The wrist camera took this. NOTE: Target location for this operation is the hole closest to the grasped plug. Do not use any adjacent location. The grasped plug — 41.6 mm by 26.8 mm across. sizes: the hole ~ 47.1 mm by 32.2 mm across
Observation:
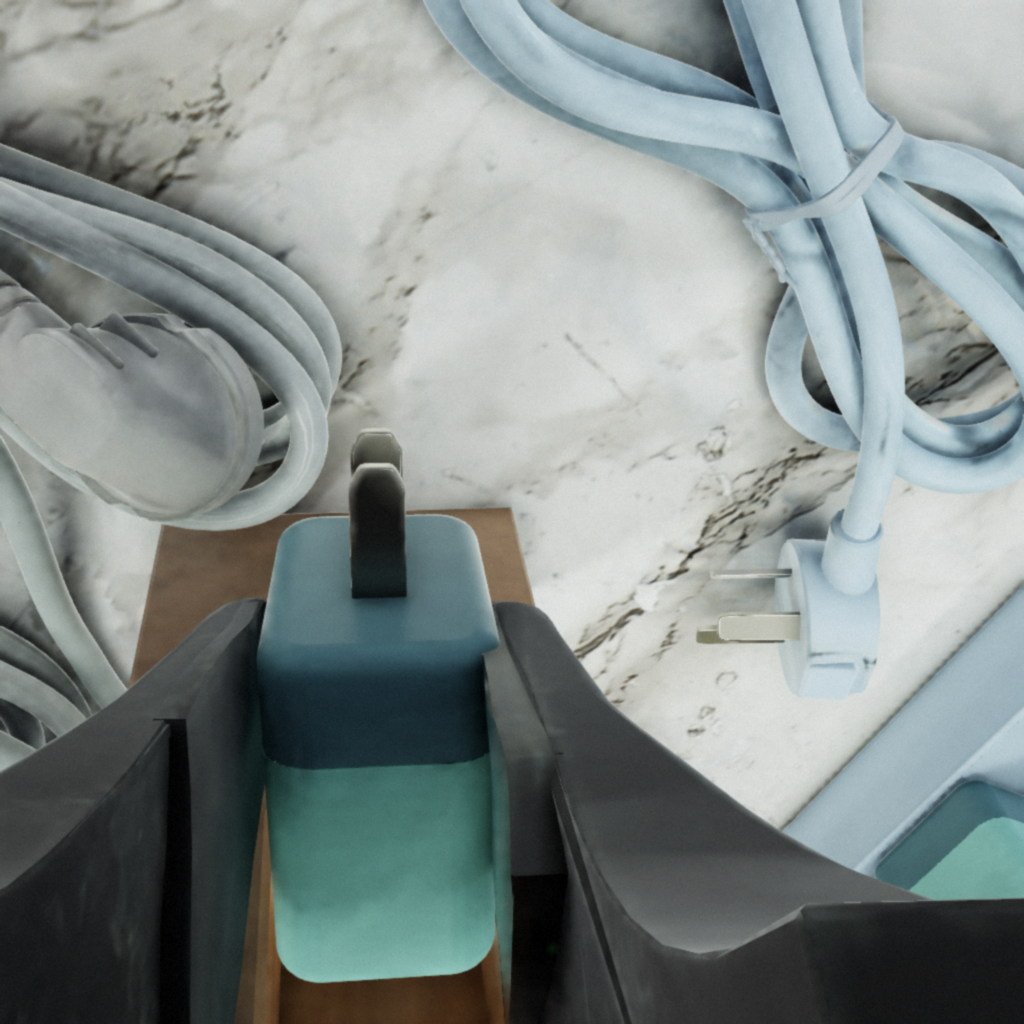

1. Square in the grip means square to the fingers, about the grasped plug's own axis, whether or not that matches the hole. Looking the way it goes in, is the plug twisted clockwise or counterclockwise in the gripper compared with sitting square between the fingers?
It's twisted counterclockwise in the gripper.

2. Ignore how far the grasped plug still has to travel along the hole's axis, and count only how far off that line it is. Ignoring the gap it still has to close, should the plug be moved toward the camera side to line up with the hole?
No

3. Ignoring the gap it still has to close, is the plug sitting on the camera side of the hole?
Yes

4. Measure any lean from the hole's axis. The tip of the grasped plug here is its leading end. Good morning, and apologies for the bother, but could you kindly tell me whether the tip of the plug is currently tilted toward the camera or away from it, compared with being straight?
Toward

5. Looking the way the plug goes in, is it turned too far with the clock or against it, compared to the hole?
With it

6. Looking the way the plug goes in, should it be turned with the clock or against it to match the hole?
Against it

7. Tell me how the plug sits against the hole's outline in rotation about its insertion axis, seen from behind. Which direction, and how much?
Clockwise, 2 degrees
